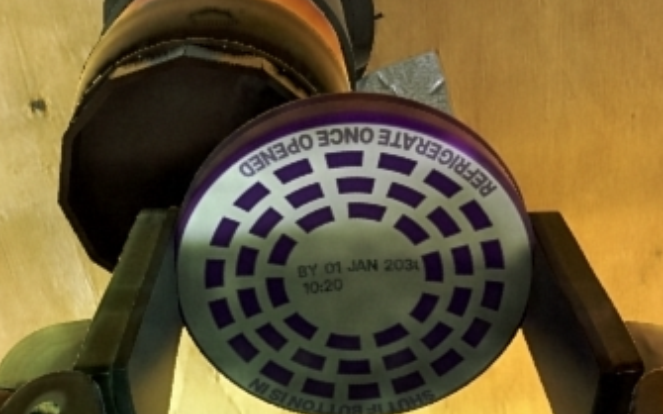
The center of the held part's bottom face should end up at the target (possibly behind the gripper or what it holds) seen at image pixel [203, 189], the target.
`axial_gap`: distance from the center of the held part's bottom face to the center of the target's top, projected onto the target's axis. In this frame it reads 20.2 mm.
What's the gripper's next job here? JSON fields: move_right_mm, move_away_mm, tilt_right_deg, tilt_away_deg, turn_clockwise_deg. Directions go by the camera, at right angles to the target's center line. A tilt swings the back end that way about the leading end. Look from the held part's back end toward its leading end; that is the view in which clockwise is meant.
{"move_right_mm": -30.0, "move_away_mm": -2.4, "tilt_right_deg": 4, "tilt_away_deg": 0, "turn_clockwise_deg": 0}
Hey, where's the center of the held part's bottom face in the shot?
[353, 253]
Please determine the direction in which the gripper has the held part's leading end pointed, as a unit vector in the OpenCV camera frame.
[-0.02, -0.37, 0.93]
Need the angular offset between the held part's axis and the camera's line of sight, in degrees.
35°
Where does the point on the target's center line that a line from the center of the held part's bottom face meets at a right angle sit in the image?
[191, 244]
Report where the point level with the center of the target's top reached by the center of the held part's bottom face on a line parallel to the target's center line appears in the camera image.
[343, 199]
